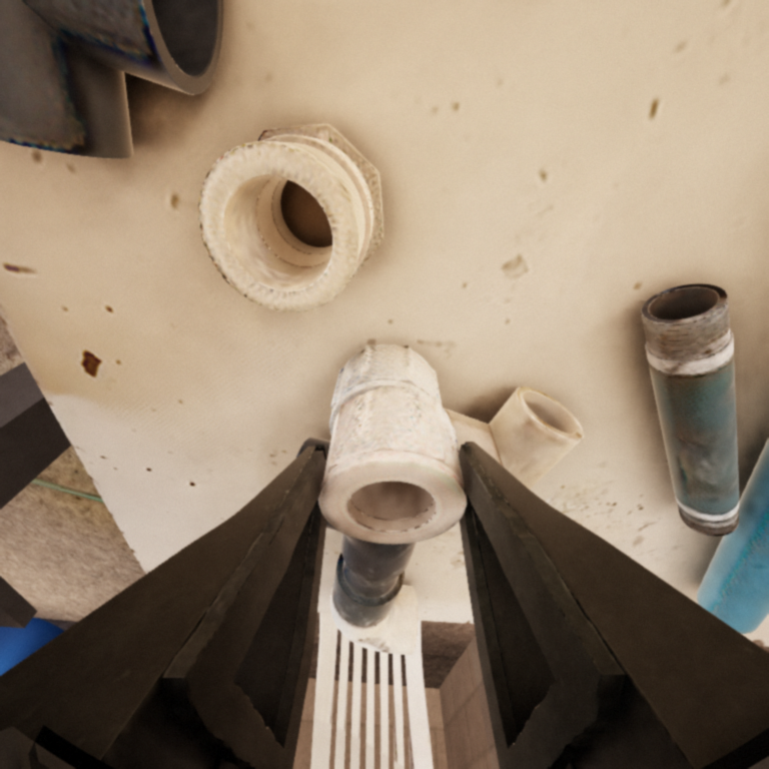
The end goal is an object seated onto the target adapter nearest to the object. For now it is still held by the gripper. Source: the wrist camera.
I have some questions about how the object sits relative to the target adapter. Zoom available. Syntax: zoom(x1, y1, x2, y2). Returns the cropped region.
zoom(240, 310, 510, 580)
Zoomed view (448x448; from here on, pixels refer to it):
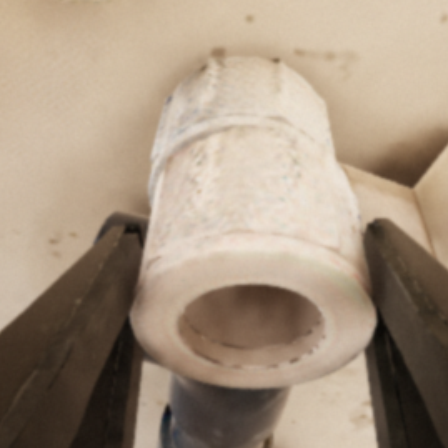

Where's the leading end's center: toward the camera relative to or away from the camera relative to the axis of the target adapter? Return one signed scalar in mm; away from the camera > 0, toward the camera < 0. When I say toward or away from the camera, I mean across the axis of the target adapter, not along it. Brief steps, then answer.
Leading end at (253, 204), target adapter at (242, 202)
Gap along the axis ≈ 3.0 mm
Pushed straight on, it lands at (253, 193)
Its miss has a component of 8.5 px toward the camera
Scale that way ≈ 3.78 px/mm
Offset = 8.5 / 3.78 = 2.2 mm
Final answer: -2.2

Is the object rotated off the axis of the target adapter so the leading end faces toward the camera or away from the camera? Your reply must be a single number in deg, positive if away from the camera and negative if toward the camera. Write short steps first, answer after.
If it were straight, the object would be seen about 43° from end-on
It's seen about 46° from end-on
Its tail end leans 46 - 43 = 3° away from the camera, so its leading end points toward the camera
Final answer: -3

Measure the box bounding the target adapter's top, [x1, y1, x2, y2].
[148, 124, 336, 266]

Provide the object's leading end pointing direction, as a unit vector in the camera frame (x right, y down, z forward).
[0.02, -0.61, 0.79]
